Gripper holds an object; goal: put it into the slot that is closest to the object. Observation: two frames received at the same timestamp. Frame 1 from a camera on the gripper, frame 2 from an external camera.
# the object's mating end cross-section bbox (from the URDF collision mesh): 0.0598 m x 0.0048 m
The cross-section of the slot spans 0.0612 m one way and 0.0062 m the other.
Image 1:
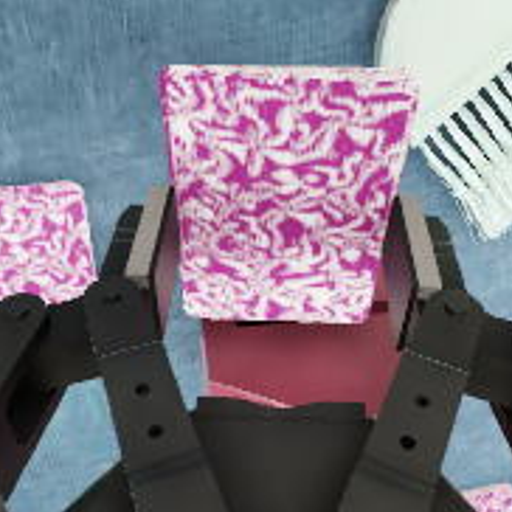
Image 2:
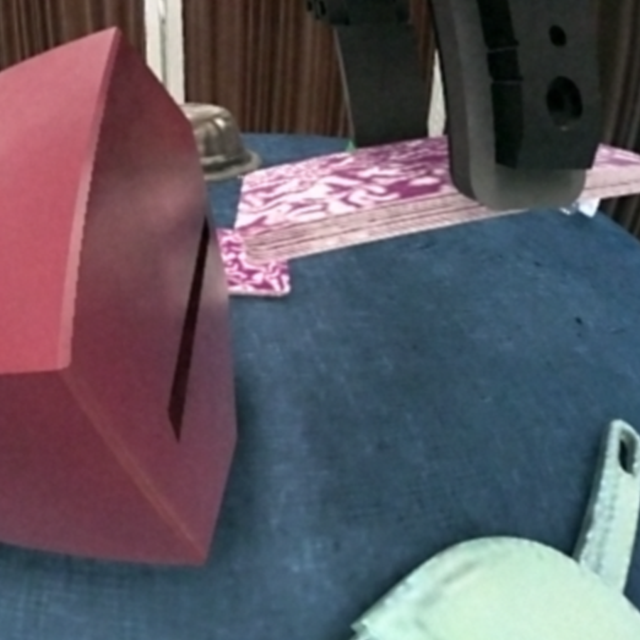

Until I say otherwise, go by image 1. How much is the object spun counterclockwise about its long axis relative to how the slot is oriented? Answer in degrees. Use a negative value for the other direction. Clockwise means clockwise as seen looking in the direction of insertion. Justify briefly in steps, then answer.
Across its leading end, its midline runs from (190, 313) to (362, 318)
Matched to the slot, that would run from (190, 326) to (360, 306)
So it's rolled about 10° clockwise
Answer: -10

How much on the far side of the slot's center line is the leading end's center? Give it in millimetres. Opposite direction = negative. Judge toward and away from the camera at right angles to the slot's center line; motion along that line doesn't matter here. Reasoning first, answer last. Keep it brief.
Image 1: leading end at (276, 316), slot at (321, 313)
Image 2: leading end at (241, 205), slot at (195, 294)
Let g be the gap along the axis, d the offset away from image 1's camera, and s the offset to the right in image 1
s ≈ -14.8 mm
In image 1 it looks -2.8 mm out along the axis: 0.7 g + 0.71 d + 0.03 s = -2.8
In image 2 it looks -17.2 mm across the axis (down is positive): 0.94 d + 0.33 s = -17.2
Solving: g = 9.9 mm, d = -13.1 mm
Answer: -13.1

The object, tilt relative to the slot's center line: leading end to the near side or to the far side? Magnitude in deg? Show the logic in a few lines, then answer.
If it were straight, the object would be seen about 44° from end-on
It's seen about 38° from end-on
Its back end leans 44 - 38 = 6° to the near side, so its leading end points to the far side
Answer: 6 degrees to the far side
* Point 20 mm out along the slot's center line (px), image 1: (326, 271)
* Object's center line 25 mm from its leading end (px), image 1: (279, 263)
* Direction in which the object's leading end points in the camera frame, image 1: [-0.02, 0.68, 0.74]
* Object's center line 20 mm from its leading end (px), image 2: (334, 184)
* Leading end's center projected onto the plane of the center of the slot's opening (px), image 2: (194, 212)
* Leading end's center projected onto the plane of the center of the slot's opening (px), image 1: (275, 336)
